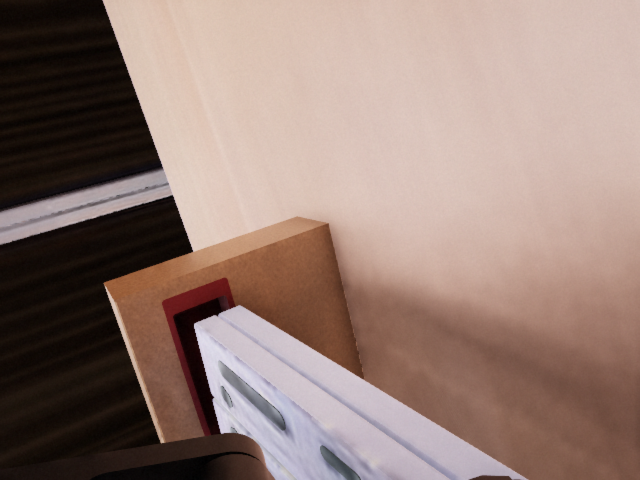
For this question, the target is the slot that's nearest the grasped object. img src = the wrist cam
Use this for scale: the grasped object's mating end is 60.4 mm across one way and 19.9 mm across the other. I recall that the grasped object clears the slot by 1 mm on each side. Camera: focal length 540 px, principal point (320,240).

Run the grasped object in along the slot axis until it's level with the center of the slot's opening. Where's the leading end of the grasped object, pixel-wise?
(228,377)
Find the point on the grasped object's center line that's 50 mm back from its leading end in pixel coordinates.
(301,443)
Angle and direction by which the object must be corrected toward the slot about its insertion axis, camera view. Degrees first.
2.3° counterclockwise
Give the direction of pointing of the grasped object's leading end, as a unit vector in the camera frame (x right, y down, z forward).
[-0.56, -0.17, 0.81]
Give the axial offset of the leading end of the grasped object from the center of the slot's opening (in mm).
5 mm
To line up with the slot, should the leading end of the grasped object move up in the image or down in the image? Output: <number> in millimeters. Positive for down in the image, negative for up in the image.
-1
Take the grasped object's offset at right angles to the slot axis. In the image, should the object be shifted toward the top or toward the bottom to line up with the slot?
Toward the top
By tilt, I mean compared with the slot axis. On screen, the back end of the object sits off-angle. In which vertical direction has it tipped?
Down
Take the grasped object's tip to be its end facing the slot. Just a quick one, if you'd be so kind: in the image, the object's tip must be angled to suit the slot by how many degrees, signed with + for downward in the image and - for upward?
+2.9°
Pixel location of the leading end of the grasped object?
(232,382)
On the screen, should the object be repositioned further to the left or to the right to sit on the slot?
It should be repositioned further to the left.
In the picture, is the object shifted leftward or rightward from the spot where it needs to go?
It's shifted rightward.
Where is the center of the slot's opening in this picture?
(221,376)
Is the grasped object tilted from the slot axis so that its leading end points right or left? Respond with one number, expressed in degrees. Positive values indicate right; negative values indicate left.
-6.6
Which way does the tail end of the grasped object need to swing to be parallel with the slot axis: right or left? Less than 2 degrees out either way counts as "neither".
Left
